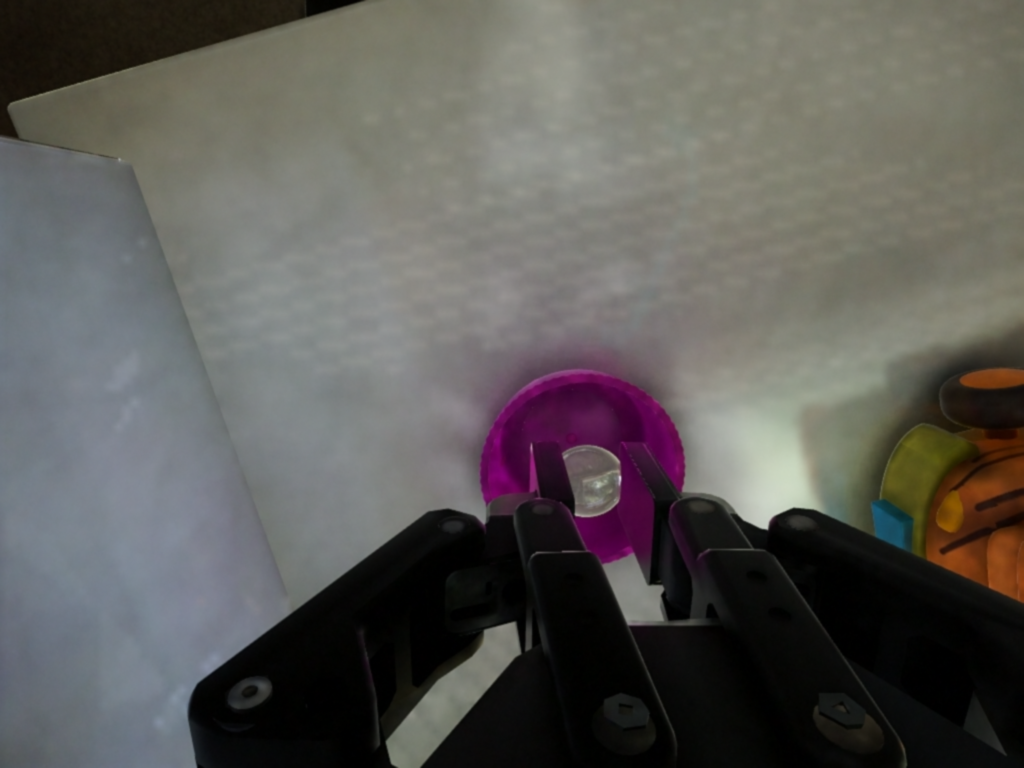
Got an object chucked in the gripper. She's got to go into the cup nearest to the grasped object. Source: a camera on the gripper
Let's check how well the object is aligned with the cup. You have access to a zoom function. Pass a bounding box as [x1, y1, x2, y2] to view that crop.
[420, 320, 730, 630]
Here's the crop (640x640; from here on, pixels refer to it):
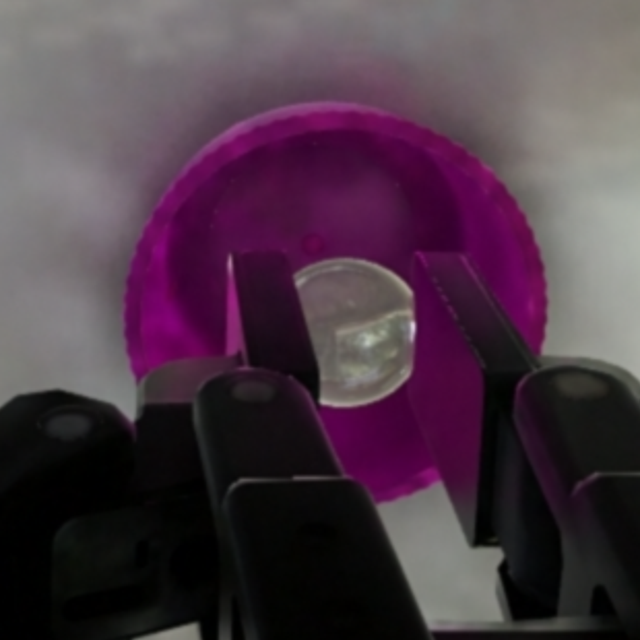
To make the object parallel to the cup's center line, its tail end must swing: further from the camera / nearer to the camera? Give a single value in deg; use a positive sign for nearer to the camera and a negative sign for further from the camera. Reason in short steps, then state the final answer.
If it were straight, the object would be seen about 23° from end-on
It's seen about 27° from end-on
Its tail end leans 27 - 23 = 4° further from the camera, so its leading end points nearer to the camera
Answer: 4
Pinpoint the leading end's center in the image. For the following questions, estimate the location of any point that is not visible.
(341, 325)
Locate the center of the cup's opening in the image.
(336, 320)
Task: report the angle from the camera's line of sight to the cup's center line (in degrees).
23
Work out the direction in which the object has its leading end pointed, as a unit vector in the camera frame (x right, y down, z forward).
[-0.04, -0.28, 0.96]
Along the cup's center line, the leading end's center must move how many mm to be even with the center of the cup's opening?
3.0 mm
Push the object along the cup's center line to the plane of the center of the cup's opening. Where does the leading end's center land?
(338, 316)
